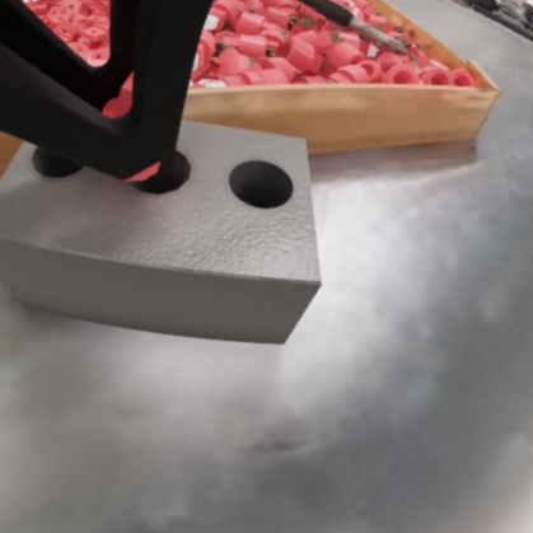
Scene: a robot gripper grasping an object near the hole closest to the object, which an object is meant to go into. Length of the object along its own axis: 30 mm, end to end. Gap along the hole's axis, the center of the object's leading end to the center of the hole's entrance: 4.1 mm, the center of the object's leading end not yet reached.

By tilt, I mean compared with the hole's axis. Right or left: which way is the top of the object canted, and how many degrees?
Right, 15 degrees

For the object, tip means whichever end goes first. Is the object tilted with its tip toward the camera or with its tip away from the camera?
It's tilted 4° with its tip toward the camera.

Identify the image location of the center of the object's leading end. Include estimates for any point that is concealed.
(126, 159)

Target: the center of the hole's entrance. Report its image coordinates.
(157, 168)

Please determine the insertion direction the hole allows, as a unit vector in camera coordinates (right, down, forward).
[-0.26, 0.69, 0.67]

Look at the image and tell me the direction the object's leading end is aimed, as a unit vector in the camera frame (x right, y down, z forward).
[-0.46, 0.74, 0.49]

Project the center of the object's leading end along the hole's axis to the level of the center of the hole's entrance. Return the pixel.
(127, 171)
